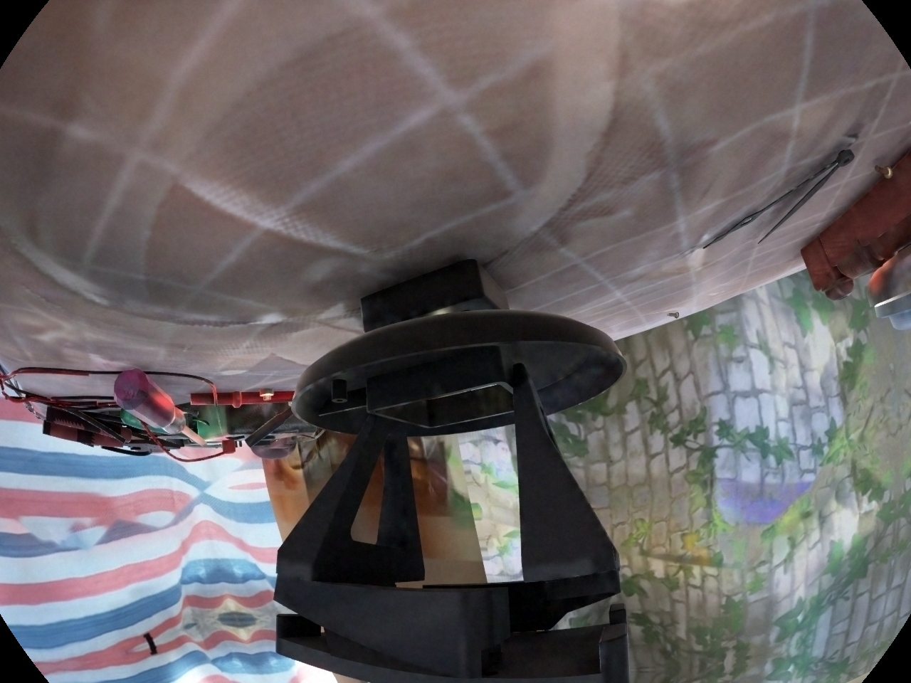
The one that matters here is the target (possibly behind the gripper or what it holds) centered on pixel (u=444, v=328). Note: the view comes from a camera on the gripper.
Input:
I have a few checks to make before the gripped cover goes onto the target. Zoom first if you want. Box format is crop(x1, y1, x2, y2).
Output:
crop(260, 140, 780, 660)
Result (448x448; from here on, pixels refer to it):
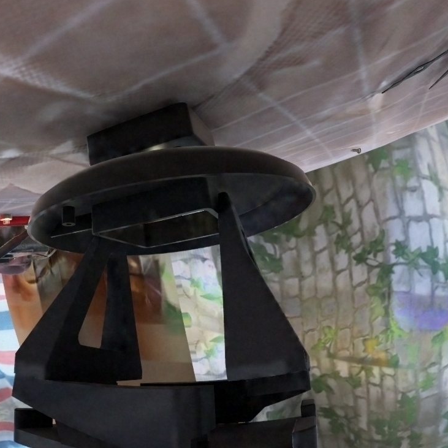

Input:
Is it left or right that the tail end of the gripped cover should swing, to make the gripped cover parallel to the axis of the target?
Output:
right

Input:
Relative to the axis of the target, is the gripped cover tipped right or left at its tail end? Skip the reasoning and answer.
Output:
left

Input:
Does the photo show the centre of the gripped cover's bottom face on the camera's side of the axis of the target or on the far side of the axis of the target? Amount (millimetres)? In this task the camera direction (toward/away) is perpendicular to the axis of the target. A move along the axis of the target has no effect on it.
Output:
far side, 13.2 mm

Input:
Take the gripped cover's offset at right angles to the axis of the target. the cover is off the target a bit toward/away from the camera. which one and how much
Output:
away, 13.2 mm

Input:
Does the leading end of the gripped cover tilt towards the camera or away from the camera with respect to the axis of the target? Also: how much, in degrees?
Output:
away, 9.4°

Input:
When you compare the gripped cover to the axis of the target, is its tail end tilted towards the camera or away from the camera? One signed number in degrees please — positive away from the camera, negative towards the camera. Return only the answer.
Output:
-9.4
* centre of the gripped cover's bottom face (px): (165, 204)
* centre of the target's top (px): (159, 162)
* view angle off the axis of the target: 74.2°
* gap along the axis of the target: 17.0 mm
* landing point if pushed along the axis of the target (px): (159, 170)
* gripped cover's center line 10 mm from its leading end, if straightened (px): (169, 225)
